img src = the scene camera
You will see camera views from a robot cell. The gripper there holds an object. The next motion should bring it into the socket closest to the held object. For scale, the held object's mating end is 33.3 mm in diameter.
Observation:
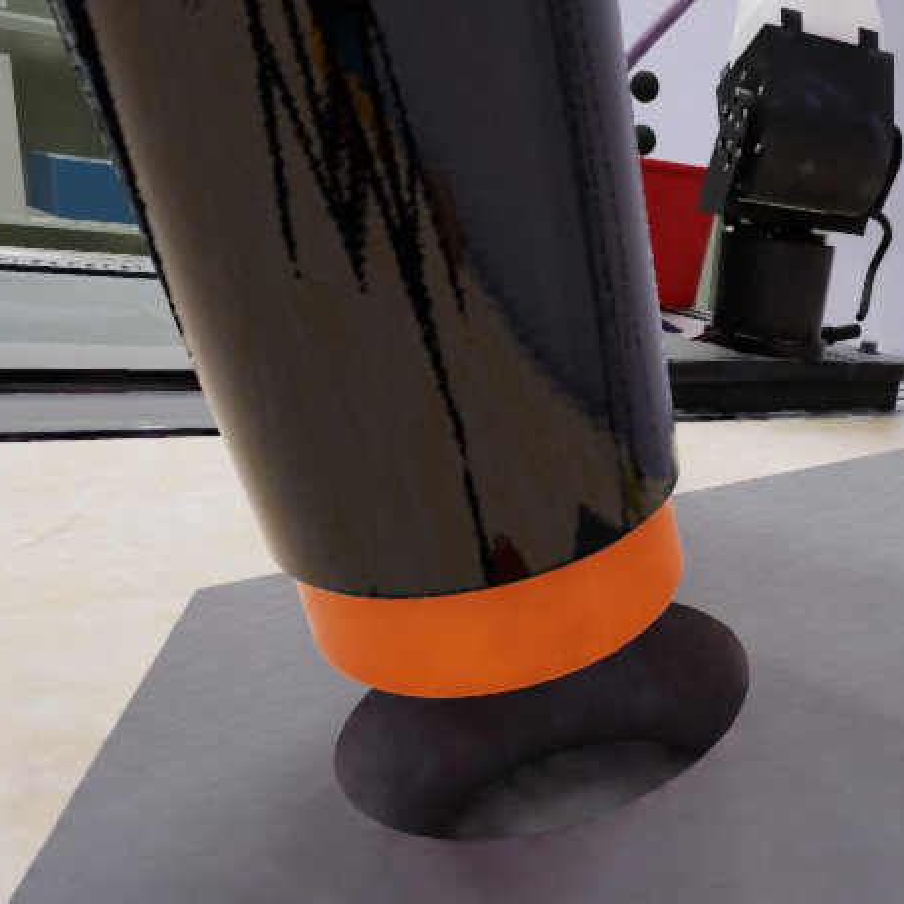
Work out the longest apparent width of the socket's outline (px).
429
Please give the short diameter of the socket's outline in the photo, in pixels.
220
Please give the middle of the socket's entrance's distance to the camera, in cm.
10.1 cm
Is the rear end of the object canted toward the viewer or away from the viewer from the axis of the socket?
Toward
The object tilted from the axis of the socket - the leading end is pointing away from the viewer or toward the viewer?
Away
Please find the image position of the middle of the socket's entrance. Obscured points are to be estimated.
[544, 699]
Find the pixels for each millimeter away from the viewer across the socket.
5.8
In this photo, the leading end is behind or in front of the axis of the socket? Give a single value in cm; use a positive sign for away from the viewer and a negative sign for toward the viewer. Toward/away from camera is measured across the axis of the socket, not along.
+0.2
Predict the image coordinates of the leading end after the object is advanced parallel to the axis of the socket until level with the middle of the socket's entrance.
[533, 692]
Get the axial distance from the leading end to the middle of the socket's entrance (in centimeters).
1.0
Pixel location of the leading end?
[504, 596]
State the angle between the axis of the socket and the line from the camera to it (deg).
58.8
